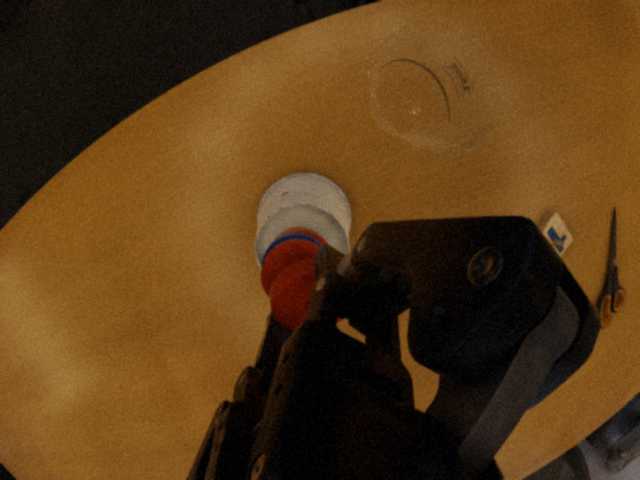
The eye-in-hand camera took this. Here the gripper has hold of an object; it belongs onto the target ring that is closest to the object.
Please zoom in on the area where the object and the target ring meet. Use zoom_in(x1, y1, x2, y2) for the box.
zoom_in(190, 190, 380, 380)
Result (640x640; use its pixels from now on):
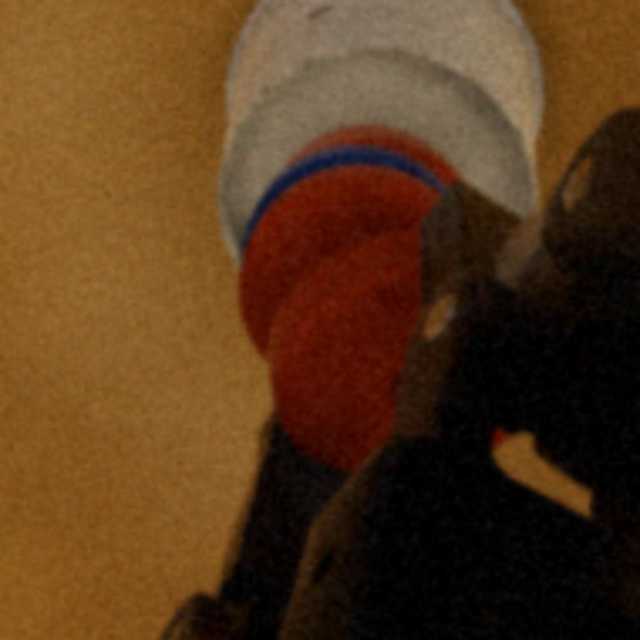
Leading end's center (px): (403, 341)
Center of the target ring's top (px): (360, 299)
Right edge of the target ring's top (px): (484, 304)
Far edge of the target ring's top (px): (356, 409)
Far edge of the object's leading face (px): (390, 441)
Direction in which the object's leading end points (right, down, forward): [-0.23, -0.48, 0.85]
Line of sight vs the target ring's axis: 21.5°
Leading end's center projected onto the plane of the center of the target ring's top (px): (403, 300)

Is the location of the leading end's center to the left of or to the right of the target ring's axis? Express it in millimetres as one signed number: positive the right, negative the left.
6.4

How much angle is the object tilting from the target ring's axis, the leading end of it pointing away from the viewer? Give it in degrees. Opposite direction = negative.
-14.2

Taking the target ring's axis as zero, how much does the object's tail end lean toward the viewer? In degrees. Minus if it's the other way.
-14.2

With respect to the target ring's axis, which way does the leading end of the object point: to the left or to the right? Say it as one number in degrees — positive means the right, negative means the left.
-12.0

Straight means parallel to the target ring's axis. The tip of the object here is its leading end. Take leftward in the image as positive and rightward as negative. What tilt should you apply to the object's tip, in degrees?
-12.0°
